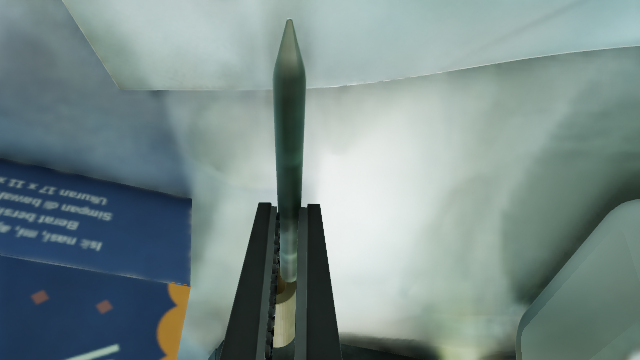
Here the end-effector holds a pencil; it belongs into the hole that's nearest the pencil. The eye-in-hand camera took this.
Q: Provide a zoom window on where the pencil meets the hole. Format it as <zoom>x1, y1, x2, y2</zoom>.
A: <zoom>230, 220, 340, 330</zoom>
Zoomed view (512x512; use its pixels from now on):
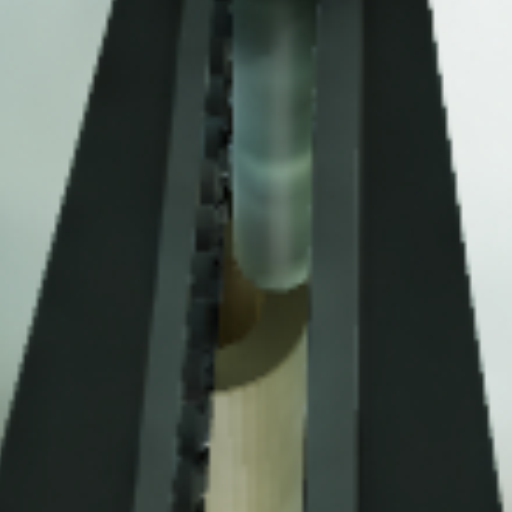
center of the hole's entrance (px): [210, 301]
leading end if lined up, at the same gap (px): [209, 297]
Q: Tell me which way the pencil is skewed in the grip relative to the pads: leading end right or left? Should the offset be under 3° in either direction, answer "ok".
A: ok
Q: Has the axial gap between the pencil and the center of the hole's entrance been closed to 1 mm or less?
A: yes
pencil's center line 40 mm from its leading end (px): [277, 75]
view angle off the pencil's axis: 21.8°
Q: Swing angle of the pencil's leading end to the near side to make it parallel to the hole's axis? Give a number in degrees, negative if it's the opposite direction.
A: 9.3
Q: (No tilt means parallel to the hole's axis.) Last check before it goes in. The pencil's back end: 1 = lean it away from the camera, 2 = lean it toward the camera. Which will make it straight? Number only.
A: 1
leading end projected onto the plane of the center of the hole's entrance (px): [277, 260]
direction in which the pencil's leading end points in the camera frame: [-0.06, 0.55, 0.84]
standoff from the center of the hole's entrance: 0.9 mm
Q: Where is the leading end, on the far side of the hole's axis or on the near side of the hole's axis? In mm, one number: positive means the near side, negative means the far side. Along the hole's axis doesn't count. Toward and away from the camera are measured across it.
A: -4.3
